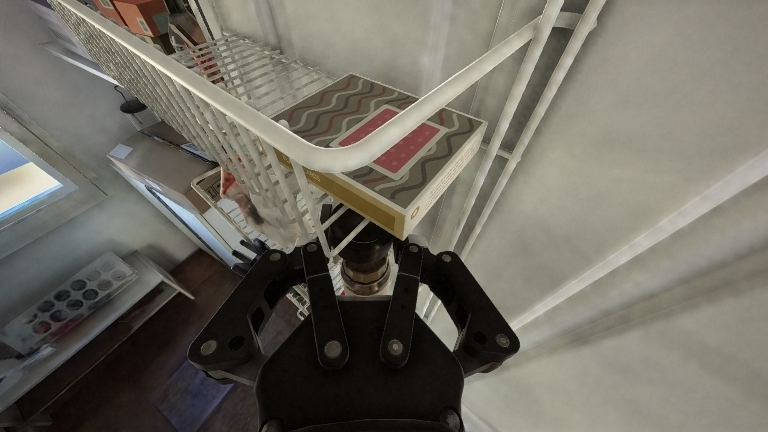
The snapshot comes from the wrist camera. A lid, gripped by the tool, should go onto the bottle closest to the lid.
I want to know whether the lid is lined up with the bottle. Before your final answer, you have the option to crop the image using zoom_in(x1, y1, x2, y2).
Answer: zoom_in(310, 180, 440, 310)
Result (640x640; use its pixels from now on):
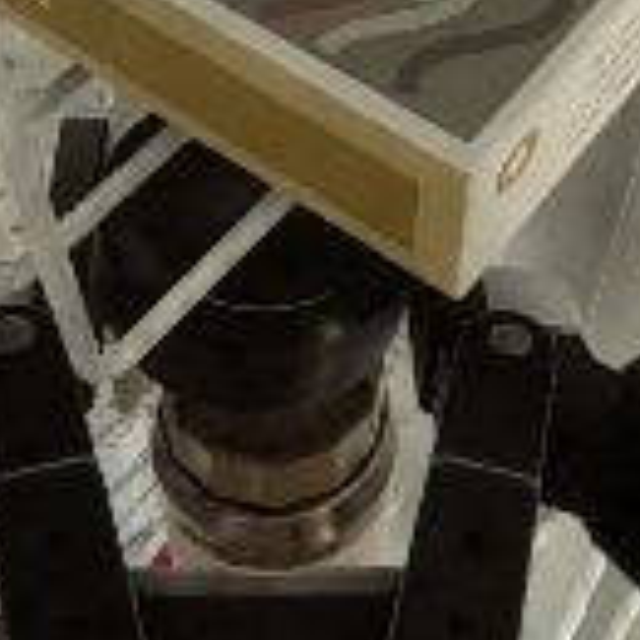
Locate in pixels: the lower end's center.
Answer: [254, 277]
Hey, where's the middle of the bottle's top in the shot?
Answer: [270, 361]
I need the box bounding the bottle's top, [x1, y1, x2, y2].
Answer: [156, 266, 383, 465]
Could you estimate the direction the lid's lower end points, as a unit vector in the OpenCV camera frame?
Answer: [-0.10, 0.61, 0.78]
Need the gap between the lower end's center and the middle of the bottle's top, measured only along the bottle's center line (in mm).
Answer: 33 mm
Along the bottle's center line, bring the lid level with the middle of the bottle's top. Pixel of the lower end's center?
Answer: [263, 387]
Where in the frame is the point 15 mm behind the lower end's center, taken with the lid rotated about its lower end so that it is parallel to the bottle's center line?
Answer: [249, 215]
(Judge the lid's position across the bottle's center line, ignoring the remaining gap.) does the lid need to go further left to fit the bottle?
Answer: no
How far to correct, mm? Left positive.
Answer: -1 mm
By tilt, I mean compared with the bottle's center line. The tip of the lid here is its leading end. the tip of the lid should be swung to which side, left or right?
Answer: right
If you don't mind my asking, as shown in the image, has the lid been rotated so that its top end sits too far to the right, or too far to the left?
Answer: Its top end sits 4° too far to the right.
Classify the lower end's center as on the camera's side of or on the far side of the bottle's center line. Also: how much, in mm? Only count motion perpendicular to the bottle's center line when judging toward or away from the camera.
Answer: camera's side, 5 mm
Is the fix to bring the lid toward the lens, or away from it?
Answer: Away from the lens, 5 mm.
